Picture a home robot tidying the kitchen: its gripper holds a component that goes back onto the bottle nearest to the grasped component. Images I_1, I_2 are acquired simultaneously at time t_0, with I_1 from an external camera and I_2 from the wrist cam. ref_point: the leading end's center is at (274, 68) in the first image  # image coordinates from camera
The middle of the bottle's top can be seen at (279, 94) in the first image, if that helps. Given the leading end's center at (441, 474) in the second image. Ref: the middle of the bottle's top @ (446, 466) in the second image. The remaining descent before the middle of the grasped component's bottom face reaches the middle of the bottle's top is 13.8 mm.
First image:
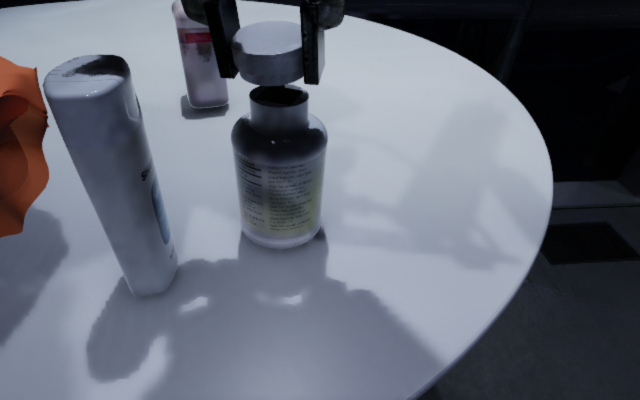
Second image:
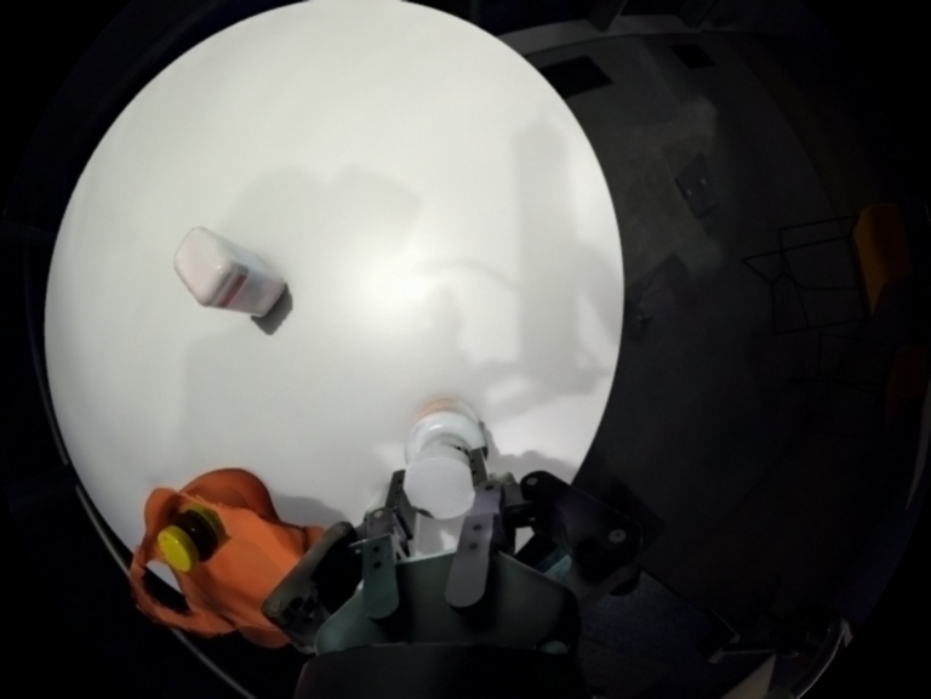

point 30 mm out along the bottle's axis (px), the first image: (278, 36)
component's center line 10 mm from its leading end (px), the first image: (272, 49)
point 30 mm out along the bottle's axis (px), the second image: (447, 486)
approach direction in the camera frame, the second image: [-0.06, -0.01, 1.00]
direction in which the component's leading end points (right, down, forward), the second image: [-0.06, -0.18, 0.98]
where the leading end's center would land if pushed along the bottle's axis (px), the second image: (441, 465)
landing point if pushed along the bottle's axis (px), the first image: (274, 93)
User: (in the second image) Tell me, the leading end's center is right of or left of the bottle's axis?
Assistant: left
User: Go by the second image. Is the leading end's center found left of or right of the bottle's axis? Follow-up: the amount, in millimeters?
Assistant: 3.0 mm left
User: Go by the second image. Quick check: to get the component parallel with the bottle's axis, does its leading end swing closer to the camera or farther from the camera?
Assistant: farther
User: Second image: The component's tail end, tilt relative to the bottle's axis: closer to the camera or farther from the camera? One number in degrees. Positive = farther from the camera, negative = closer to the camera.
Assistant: 9
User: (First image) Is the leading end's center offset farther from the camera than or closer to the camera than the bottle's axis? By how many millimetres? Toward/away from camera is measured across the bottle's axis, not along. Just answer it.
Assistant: 2.0 mm farther
